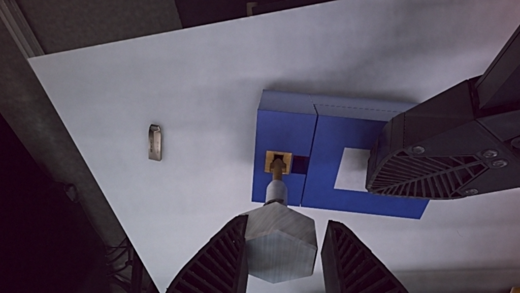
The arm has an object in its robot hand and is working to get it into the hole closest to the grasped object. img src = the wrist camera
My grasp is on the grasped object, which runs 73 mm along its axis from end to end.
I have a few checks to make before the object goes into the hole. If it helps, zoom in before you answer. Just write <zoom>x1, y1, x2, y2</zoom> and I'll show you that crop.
<zoom>240, 130, 340, 230</zoom>
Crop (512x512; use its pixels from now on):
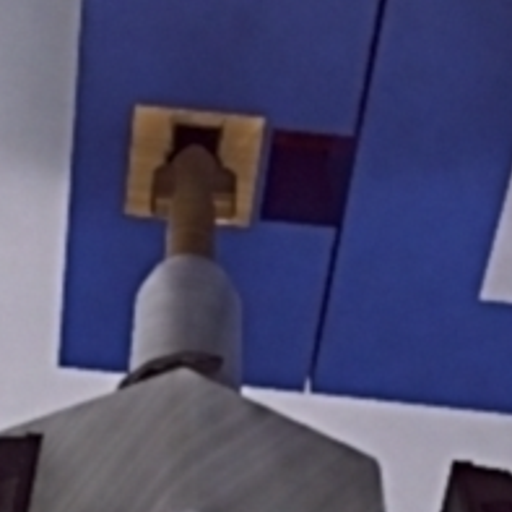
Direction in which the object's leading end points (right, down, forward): [0.09, -0.56, 0.83]

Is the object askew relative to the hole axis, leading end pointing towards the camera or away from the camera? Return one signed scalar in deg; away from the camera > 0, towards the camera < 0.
-6
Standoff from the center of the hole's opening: 2.7 mm
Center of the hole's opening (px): [193, 168]
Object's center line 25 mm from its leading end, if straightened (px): [193, 263]
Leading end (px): [195, 153]
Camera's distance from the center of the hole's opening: 17.0 cm

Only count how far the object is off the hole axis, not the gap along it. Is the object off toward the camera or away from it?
toward

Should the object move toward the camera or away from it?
away

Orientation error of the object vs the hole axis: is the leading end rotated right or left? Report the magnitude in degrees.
1° right

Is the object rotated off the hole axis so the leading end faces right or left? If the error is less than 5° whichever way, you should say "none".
none
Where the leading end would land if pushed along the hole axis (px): [195, 143]
